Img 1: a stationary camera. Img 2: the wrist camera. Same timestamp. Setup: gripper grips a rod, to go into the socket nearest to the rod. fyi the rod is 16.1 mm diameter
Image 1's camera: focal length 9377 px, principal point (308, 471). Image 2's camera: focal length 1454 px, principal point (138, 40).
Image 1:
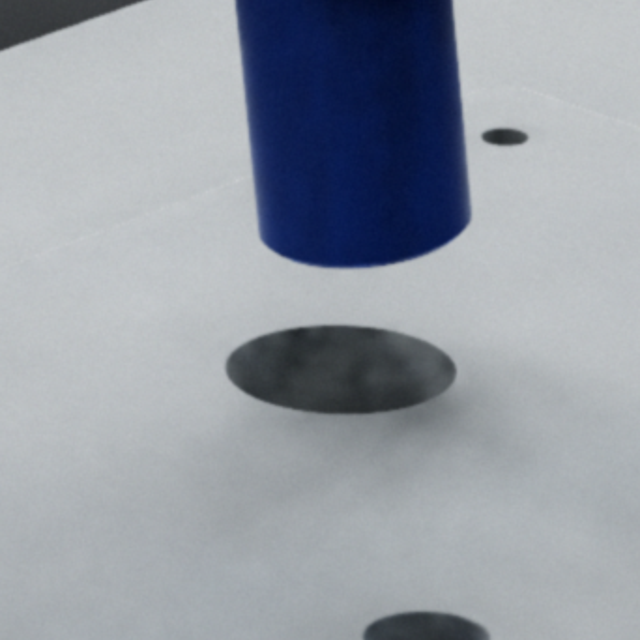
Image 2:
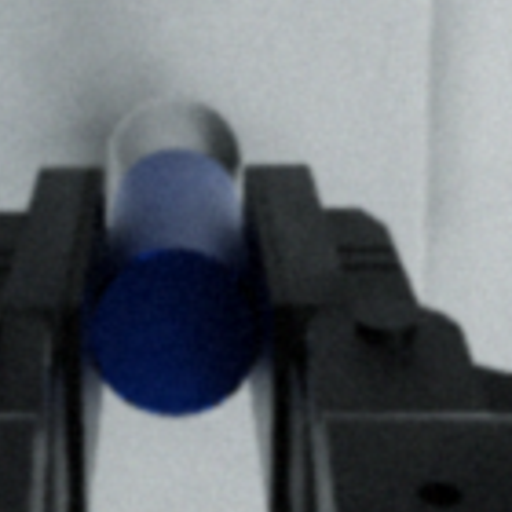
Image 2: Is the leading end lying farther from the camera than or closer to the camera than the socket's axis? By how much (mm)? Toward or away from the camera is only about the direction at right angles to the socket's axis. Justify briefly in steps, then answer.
Image 2: leading end at (176, 210), socket at (174, 160)
Image 1: leading end at (365, 228), socket at (341, 368)
Let g be the gap along the axis, d the offset away from image 2's camera, and s the offset to the right in image 2
s ≈ 1.7 mm
In image 2 it looks 6.0 mm out along the axis: 0.3 g + 0.95 d - 0.01 s = 6.0
In image 1 it looks 10.6 mm out along the axis: 0.92 g + 0.22 d + 0.31 s = 10.6
Solving: g = 10.2 mm, d = 3.1 mm
So: 3.1 mm farther
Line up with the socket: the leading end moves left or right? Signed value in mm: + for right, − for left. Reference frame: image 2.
-1.7
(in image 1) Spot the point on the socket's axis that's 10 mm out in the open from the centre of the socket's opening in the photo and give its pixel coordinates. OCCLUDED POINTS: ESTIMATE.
(343, 244)
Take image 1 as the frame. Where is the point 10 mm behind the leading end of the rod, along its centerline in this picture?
(353, 105)
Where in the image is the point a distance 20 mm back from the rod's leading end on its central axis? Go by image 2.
(175, 251)
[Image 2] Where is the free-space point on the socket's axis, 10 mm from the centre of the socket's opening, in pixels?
(168, 183)
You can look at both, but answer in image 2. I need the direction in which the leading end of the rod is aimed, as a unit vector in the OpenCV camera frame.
[0.03, -0.12, 0.99]
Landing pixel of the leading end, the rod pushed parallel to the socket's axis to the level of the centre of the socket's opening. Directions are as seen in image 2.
(181, 186)
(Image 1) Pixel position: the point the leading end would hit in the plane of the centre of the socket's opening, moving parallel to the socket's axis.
(362, 352)
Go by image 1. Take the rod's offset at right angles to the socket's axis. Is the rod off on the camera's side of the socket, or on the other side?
the other side
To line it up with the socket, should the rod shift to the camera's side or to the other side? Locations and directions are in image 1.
the camera's side
